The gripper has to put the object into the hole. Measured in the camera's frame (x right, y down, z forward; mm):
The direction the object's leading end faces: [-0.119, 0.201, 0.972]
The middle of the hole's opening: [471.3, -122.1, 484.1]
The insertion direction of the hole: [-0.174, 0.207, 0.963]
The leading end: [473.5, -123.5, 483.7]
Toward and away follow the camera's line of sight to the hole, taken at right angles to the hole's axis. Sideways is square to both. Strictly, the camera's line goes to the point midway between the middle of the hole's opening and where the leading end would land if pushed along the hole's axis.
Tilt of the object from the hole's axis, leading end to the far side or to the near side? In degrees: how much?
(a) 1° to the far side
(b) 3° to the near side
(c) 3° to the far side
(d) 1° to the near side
c

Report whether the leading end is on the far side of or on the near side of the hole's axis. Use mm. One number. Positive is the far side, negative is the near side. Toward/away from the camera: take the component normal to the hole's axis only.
2

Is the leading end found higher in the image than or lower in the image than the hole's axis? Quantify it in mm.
0 mm
